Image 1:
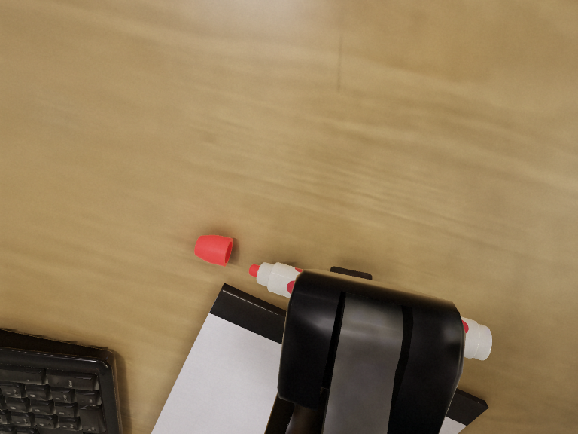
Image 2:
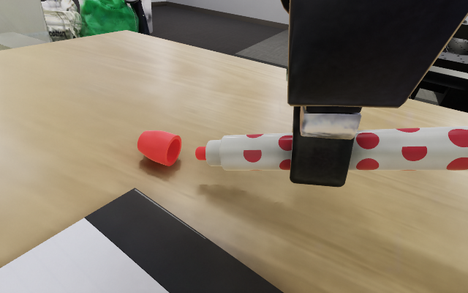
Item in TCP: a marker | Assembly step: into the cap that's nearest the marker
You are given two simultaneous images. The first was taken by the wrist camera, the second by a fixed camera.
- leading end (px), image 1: (250, 269)
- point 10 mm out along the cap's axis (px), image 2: (190, 156)
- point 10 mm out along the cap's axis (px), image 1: (244, 255)

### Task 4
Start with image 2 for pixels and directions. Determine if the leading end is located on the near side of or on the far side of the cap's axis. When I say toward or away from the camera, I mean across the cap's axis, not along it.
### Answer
near side

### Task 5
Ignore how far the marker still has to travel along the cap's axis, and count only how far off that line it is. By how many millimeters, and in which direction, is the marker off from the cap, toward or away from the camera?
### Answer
7 mm toward the camera
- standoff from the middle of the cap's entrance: 16 mm
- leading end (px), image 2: (196, 153)

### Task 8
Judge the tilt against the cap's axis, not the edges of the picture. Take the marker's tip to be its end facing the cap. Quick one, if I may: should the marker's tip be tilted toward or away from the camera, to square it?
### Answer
Toward
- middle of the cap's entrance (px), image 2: (173, 150)
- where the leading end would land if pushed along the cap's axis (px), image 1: (224, 263)
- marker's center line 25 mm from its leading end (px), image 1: (289, 281)
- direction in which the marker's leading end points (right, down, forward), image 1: [-0.92, -0.22, 0.31]
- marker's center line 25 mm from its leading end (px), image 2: (245, 152)

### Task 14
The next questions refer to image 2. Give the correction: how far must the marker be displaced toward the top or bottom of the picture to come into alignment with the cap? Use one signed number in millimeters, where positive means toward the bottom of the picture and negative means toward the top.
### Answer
+2 mm

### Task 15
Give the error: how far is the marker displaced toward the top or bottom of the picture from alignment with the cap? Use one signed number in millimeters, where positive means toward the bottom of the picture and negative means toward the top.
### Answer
-2 mm
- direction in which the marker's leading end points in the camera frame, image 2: [-0.96, 0.03, 0.28]
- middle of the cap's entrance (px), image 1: (228, 252)
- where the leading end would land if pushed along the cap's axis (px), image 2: (169, 144)
